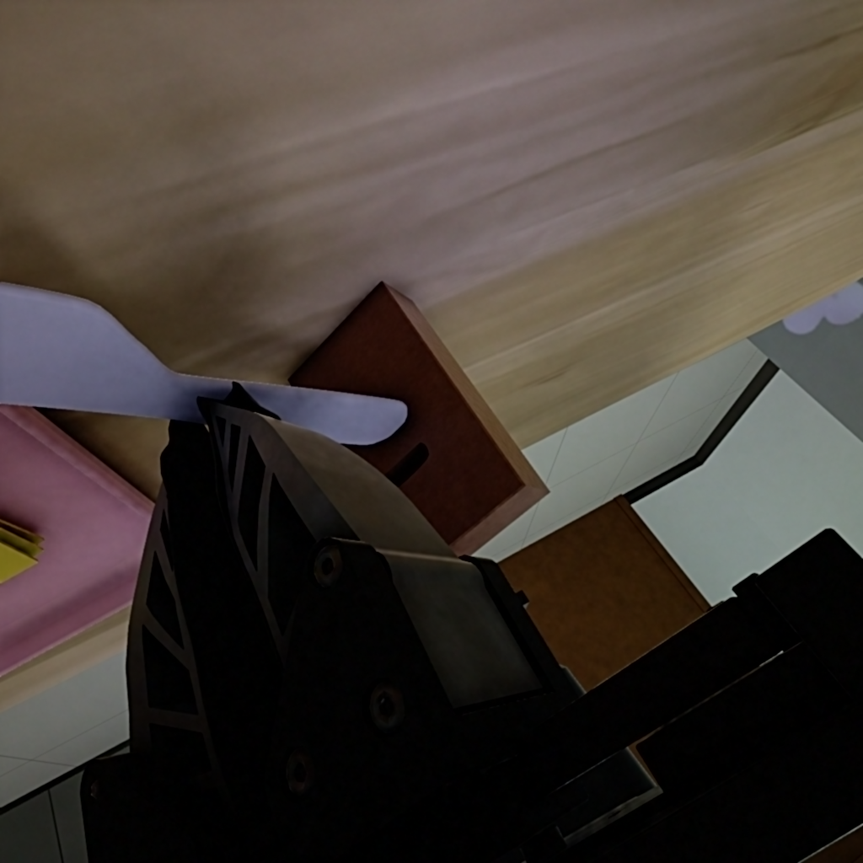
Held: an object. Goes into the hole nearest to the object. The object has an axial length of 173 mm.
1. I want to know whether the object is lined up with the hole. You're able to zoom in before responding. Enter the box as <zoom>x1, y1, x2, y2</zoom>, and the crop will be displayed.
<zoom>240, 270, 480, 510</zoom>
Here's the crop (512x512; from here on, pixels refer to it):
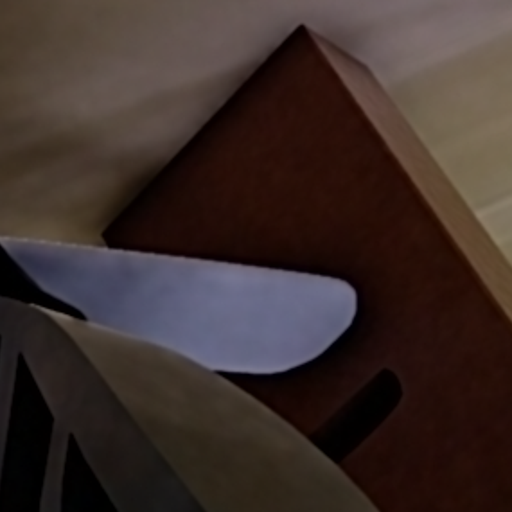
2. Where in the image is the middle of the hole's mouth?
[344, 431]
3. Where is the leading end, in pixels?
[332, 335]
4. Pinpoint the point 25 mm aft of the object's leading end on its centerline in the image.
[234, 320]
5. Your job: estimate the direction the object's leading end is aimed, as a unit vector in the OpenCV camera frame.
[0.48, 0.08, 0.87]
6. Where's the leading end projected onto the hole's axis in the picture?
[335, 429]
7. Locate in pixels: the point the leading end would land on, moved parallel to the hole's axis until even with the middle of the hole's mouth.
[340, 338]
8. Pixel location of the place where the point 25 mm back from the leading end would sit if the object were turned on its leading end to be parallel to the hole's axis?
[227, 302]
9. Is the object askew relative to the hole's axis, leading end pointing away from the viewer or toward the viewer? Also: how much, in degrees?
4.3° away
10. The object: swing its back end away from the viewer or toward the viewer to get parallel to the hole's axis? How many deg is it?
4.3° away
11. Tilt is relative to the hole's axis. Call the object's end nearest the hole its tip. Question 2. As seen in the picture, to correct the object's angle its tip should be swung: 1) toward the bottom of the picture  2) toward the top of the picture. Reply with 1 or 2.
1
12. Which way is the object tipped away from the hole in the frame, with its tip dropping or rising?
rising
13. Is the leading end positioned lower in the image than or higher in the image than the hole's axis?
Higher
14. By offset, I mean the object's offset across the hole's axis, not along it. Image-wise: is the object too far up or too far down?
Too far up
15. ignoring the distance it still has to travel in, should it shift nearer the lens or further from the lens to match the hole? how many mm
nearer the lens, 5.0 mm
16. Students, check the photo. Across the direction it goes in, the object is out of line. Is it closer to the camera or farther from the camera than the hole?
Farther
